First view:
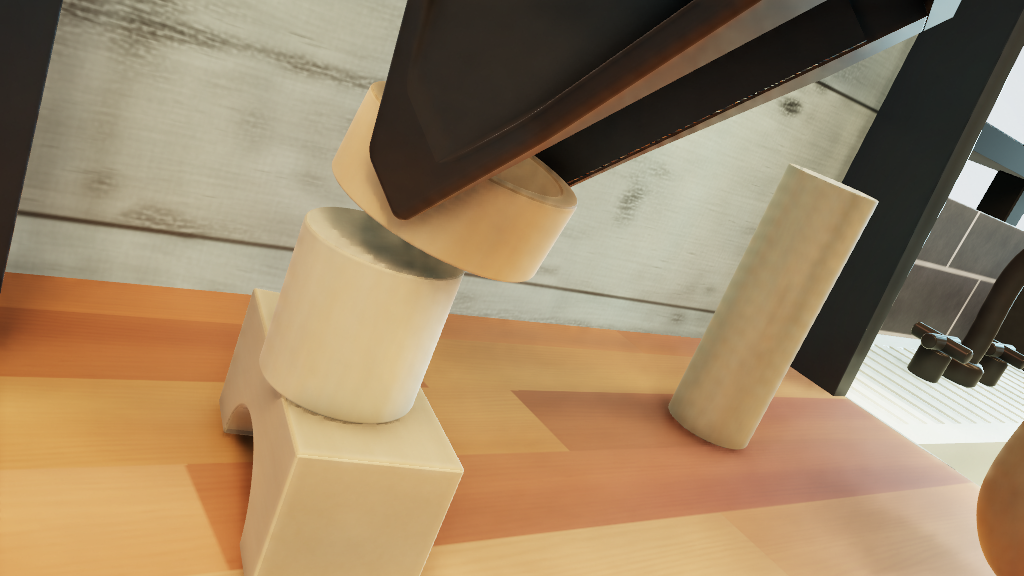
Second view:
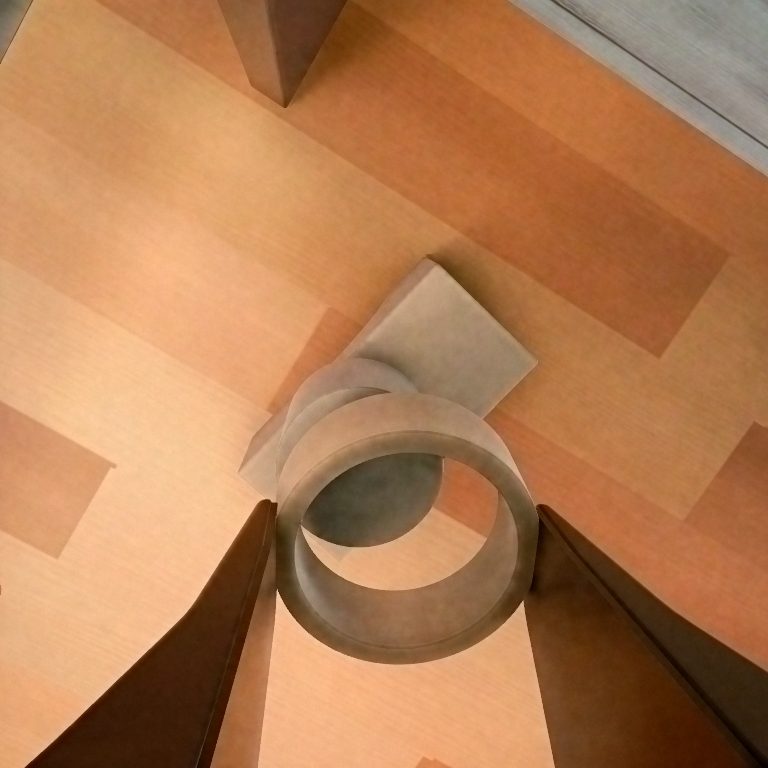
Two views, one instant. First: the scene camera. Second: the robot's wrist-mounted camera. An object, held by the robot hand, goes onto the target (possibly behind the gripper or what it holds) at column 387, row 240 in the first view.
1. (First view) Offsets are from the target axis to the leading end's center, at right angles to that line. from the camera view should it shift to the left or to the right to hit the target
to the left
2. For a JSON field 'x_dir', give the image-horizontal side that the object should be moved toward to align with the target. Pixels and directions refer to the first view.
left
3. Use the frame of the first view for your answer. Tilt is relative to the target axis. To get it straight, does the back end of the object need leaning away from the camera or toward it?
Away from the camera
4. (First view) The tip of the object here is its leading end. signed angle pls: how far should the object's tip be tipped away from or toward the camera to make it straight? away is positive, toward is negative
-3°
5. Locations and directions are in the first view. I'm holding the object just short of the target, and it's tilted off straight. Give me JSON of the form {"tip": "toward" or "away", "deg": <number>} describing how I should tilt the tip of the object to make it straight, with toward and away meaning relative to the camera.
{"tip": "toward", "deg": 3}
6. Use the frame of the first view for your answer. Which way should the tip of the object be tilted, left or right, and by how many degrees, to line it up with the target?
Right, 9 degrees
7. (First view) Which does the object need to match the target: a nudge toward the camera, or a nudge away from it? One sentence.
It needs a nudge toward the camera.
